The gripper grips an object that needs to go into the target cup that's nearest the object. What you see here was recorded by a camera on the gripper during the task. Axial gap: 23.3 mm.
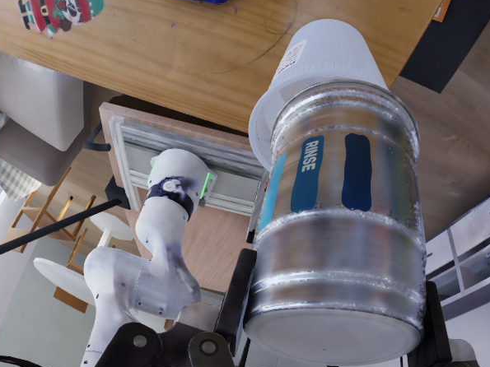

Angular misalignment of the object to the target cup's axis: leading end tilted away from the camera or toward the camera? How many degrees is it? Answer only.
Away, 8.2 degrees

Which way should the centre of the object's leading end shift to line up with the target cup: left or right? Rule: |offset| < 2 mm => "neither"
Left

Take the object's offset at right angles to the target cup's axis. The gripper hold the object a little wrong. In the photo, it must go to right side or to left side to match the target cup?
Left side

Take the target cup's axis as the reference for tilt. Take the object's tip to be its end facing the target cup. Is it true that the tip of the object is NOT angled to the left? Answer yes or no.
yes

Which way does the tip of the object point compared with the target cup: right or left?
Right

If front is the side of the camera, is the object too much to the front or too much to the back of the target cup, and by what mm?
Too much to the front, 14.8 mm.

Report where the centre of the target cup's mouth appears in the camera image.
(328, 141)

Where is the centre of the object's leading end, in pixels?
(344, 148)

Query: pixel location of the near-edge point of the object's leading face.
(344, 78)

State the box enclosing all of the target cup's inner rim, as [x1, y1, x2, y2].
[252, 74, 404, 190]

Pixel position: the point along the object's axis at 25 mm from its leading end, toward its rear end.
(343, 173)

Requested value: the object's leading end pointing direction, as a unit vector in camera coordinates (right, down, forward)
[0.11, -0.54, 0.84]

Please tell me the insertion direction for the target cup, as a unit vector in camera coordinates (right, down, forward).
[0.04, -0.65, 0.76]

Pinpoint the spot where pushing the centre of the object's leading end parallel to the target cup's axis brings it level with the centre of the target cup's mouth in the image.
(343, 125)
